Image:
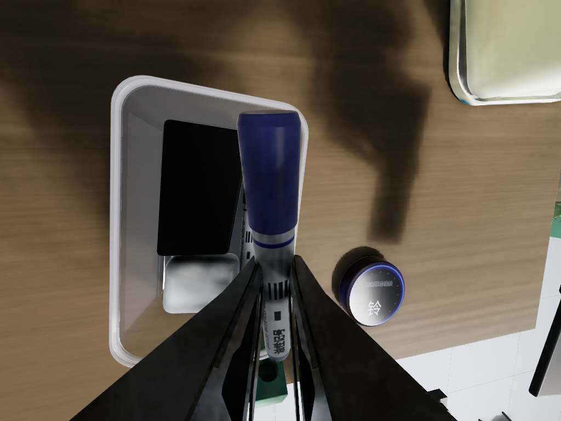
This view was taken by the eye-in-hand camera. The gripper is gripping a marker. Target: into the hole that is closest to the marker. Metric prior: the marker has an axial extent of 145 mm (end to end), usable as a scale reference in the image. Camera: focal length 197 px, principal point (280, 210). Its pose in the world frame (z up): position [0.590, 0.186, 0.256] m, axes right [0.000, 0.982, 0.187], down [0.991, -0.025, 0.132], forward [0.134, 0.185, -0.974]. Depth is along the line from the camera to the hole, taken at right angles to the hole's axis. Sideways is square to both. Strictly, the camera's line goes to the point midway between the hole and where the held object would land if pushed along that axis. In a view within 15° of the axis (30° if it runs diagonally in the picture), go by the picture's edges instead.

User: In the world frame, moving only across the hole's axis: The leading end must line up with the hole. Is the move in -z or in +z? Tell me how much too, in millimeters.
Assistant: 2.7 mm -z

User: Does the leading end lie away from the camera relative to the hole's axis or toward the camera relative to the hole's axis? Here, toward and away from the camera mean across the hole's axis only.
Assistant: Toward

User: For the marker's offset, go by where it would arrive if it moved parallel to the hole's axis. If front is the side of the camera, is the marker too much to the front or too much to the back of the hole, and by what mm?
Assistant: Too much to the front, 3.1 mm.

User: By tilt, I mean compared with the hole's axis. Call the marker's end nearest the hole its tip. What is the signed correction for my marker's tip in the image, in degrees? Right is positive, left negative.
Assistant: -12°

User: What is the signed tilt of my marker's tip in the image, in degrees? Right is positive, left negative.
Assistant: 12°

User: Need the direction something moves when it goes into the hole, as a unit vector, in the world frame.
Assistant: [0.86, -0.09, -0.50]

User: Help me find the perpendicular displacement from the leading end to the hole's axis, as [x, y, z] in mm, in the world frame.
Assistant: [-1.4, 1.1, -2.7]

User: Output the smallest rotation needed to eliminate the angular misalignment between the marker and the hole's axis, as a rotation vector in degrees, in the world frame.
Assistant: [-5, 7, -9]
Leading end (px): (278, 350)
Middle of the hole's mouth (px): (268, 369)
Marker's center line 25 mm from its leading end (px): (277, 330)
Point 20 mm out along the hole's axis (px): (271, 361)
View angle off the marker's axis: 24°
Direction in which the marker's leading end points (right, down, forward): [0.02, 0.86, 0.52]
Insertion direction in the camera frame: [-0.18, 0.79, 0.58]
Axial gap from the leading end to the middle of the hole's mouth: 53.3 mm
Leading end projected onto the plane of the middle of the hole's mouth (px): (267, 374)
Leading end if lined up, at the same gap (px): (279, 344)
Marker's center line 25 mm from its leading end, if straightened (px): (285, 334)
